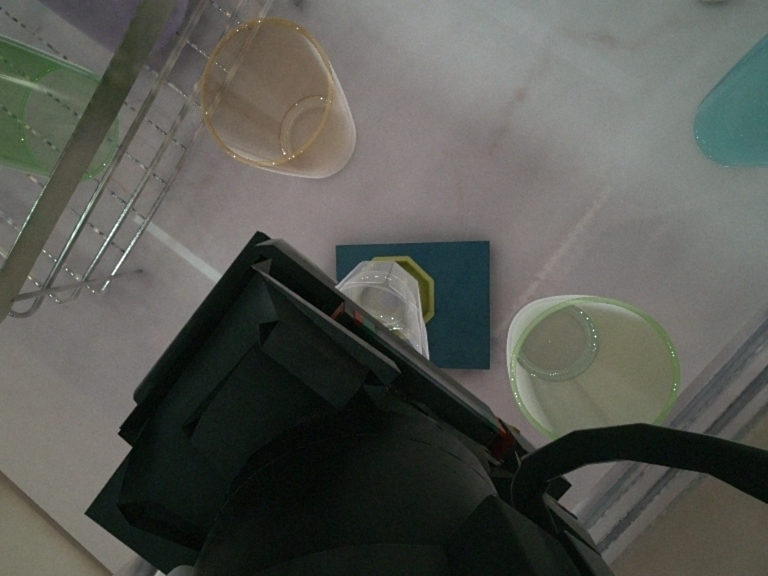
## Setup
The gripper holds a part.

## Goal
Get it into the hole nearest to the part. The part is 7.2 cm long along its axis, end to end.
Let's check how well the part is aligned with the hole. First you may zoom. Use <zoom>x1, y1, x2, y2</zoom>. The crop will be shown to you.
<zoom>320, 200, 480, 360</zoom>
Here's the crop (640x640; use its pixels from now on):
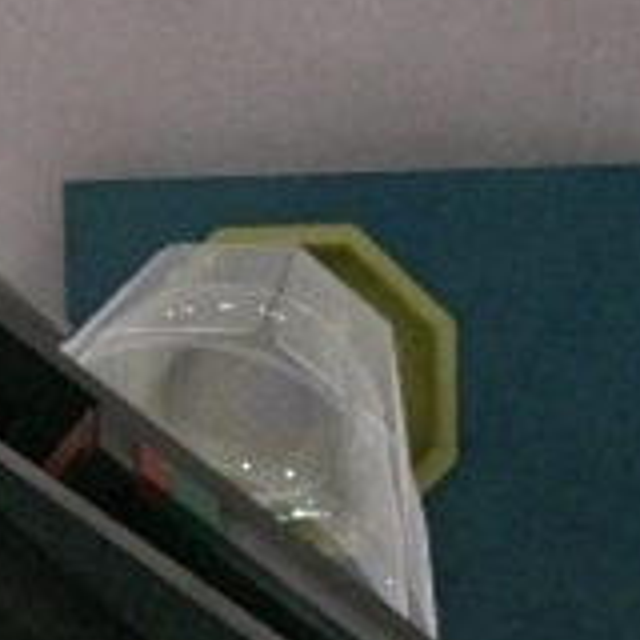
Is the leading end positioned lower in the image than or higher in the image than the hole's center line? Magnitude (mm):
Higher, 4.5 mm
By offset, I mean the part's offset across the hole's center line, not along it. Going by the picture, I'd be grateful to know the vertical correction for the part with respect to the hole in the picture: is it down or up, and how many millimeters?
Down, 4.5 mm
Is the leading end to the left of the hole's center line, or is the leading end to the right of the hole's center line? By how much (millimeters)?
Left, 2.3 mm
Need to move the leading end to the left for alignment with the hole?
No
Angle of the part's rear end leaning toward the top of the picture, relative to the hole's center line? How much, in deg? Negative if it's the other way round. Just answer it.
-21
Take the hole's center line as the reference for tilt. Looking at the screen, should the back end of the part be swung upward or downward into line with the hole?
upward
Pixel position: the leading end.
(245, 381)
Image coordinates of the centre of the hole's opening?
(289, 392)
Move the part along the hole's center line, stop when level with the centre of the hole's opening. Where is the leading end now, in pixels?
(275, 365)
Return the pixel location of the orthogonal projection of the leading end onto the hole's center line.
(260, 411)
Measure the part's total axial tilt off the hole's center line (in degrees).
21 deg
